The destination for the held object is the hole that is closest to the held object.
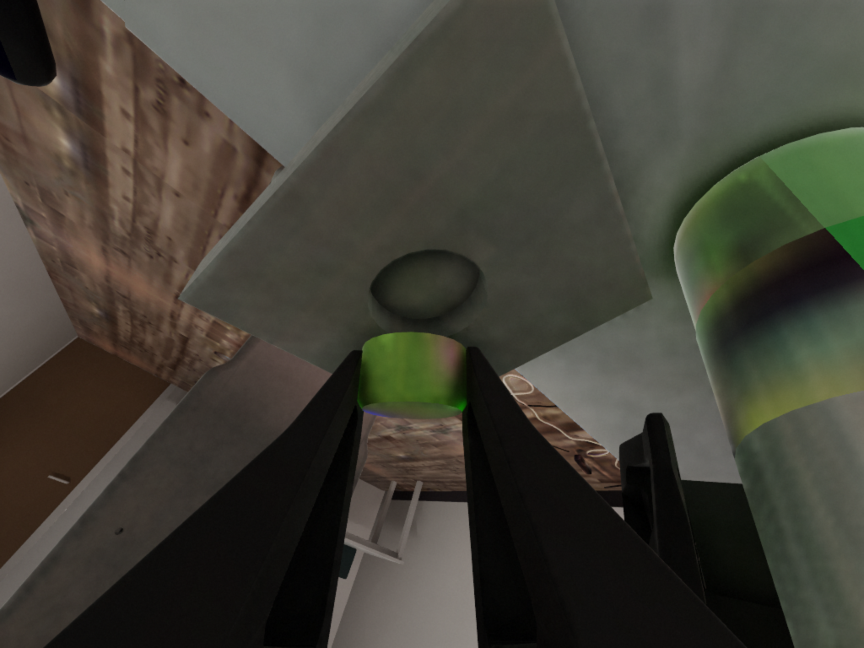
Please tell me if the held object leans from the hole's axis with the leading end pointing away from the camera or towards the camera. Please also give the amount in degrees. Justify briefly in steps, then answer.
If it were straight, the held object would be seen about 51° from end-on
It's seen about 70° from end-on
Its tail end leans 70 - 51 = 19° away from the camera, so its leading end points towards the camera
Final answer: 19° towards
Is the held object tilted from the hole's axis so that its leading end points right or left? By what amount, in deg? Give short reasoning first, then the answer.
Leading end at (414, 352)
10 mm back along its center line: (413, 386)
If it were straight, that would be at (418, 381)
The difference has a component of 6.0 px left
At about 3.61 px/mm, that's 6.0 / 3.61 = 1.7 mm
Its tail end leans asin(1.7 / 10) = 10° that way, so its leading end points right
Final answer: 10° right
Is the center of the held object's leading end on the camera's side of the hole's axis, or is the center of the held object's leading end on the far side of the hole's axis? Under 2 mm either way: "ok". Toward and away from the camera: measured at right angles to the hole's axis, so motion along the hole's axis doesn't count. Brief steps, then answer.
Leading end at (414, 352), hole at (428, 301)
Gap along the axis ≈ 8.4 mm
Pushed straight in, it lands at (412, 331)
Its miss has a component of 27.8 px away from the camera
Scale that way ≈ 2.35 px/mm
Offset = 27.8 / 2.35 = 11.8 mm
Final answer: far side
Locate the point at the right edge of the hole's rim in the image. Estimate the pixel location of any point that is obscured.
(488, 292)
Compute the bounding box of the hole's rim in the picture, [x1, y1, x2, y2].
[367, 249, 487, 341]
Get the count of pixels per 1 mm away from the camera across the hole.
2.6
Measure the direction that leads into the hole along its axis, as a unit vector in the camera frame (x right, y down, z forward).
[-0.13, -0.72, 0.69]
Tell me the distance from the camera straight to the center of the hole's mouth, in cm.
9.1 cm
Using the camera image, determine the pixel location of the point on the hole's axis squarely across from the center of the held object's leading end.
(432, 322)
